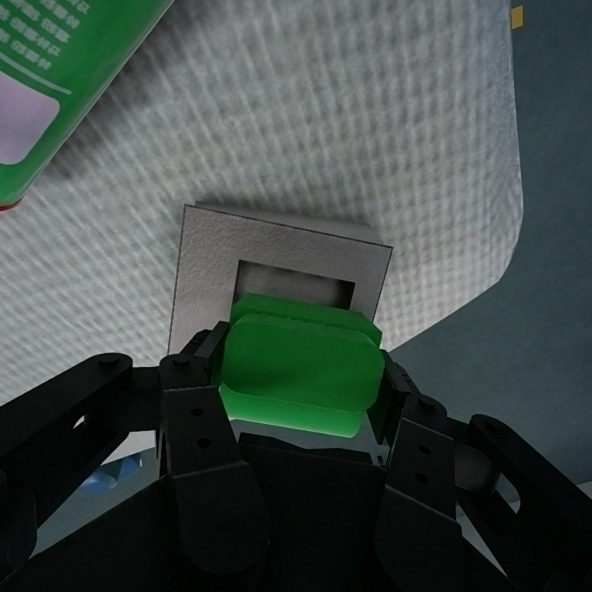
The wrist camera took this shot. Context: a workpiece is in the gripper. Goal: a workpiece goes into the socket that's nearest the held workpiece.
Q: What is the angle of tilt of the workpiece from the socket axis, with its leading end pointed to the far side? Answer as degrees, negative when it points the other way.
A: 4
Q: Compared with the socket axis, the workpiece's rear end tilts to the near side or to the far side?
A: Near side
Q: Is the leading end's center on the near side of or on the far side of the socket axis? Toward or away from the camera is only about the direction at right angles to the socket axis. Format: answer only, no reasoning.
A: Far side
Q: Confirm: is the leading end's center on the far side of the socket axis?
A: Yes
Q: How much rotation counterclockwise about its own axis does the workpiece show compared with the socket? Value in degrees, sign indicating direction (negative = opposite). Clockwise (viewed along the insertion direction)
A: 1
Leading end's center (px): (295, 355)
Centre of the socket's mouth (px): (286, 324)
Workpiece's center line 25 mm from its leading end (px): (295, 374)
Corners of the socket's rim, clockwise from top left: (238, 259), (355, 282), (330, 384), (222, 363)
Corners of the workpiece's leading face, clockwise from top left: (247, 292), (362, 312), (339, 414), (230, 396)
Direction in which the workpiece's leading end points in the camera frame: [-0.01, -0.15, 0.99]
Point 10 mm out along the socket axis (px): (286, 330)
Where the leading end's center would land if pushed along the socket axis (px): (295, 350)
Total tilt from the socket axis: 4°
